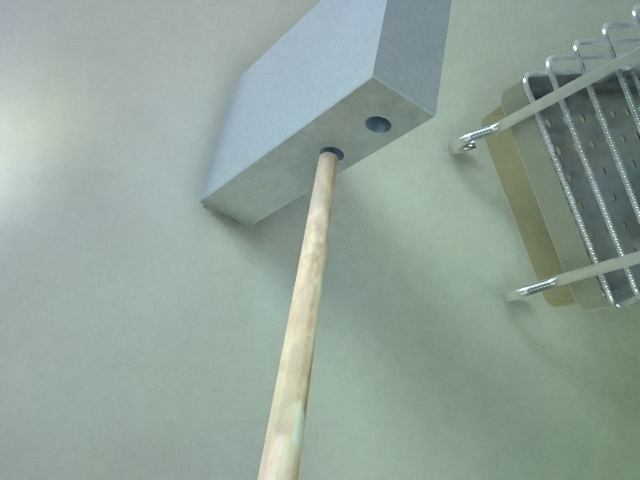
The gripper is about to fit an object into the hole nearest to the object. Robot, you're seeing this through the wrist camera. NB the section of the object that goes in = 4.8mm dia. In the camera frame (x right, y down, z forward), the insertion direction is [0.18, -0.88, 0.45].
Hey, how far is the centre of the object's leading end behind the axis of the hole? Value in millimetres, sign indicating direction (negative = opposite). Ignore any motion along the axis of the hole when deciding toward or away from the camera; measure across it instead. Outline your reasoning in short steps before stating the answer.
Leading end at [328, 158], hole at [332, 154]
Gap along the axis ≈ 2.6 mm
Pushed straight in, it lands at [330, 148]
Its miss has a component of 5.3 px toward the viewer
Scale that way ≈ 2.49 px/mm
Offset = 5.3 / 2.49 = 2.1 mm
So: -2.1
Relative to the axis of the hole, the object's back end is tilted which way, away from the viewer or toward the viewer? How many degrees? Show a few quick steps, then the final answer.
If it were straight, the object would be seen about 57° from end-on
It's seen about 47° from end-on
Its back end leans 57 - 47 = 10° toward the viewer, so its leading end points away from the viewer
So: 10° toward
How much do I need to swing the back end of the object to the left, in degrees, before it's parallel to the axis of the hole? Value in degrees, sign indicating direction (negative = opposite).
2
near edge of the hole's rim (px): [333, 147]
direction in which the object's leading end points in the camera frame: [0.12, -0.79, 0.60]
